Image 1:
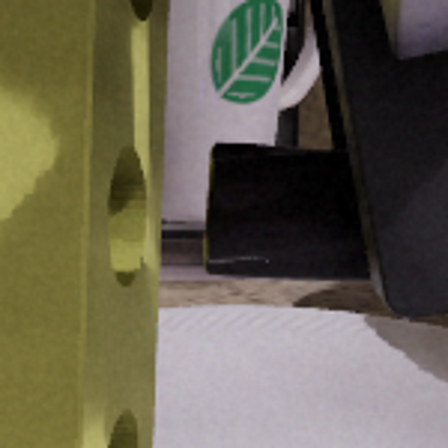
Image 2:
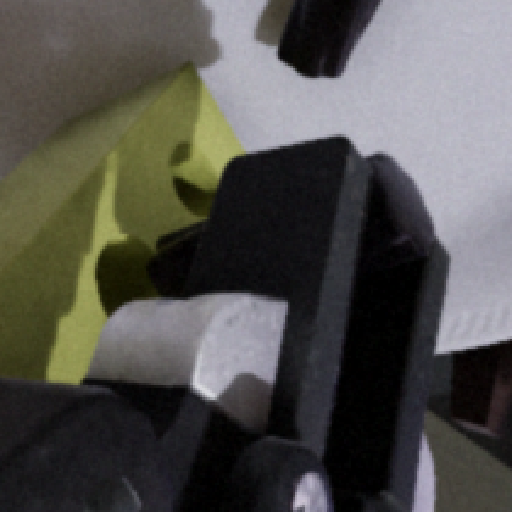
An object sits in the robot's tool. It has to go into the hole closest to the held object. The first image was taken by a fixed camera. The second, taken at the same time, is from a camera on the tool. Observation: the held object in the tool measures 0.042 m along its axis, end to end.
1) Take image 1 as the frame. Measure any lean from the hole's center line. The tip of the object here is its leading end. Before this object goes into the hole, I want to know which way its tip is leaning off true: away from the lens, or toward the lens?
Toward the lens

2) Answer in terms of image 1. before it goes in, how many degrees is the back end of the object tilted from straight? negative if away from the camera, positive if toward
-3°

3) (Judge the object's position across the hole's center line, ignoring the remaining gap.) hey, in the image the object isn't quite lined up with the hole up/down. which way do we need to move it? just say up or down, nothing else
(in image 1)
down

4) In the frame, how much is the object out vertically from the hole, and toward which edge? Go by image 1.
1 mm, toward the top edge

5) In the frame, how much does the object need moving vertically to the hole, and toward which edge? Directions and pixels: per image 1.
1 mm, toward the bottom edge

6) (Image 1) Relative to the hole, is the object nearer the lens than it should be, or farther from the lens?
Nearer
